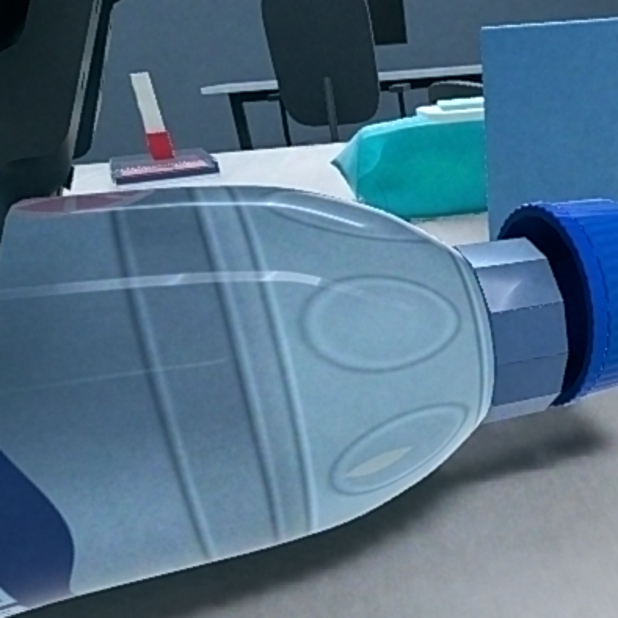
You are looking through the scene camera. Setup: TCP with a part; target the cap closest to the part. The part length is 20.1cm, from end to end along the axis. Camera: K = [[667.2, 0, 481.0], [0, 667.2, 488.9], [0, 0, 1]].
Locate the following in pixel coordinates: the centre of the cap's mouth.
(536, 310)
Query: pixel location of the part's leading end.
(525, 327)
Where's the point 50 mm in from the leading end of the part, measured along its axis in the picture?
(283, 368)
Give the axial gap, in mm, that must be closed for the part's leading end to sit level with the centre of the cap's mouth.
2.8 mm
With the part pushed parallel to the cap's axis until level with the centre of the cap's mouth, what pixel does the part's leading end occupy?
(536, 324)
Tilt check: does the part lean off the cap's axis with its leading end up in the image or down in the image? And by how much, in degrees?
Down, 2°
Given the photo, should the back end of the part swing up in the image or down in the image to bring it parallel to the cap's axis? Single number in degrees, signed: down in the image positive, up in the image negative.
+2
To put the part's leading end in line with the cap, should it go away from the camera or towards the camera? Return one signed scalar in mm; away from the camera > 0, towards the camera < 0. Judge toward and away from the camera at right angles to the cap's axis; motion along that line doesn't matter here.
-1.0
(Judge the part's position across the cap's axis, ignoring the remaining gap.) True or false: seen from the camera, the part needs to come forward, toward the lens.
True
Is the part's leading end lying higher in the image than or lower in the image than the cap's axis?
Lower
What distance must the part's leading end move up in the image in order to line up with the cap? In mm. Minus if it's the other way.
+2.8
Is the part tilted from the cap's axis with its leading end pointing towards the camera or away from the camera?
Towards
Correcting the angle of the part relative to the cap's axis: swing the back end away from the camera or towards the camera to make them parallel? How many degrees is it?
Towards, 3°
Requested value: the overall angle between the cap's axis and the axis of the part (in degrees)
3°
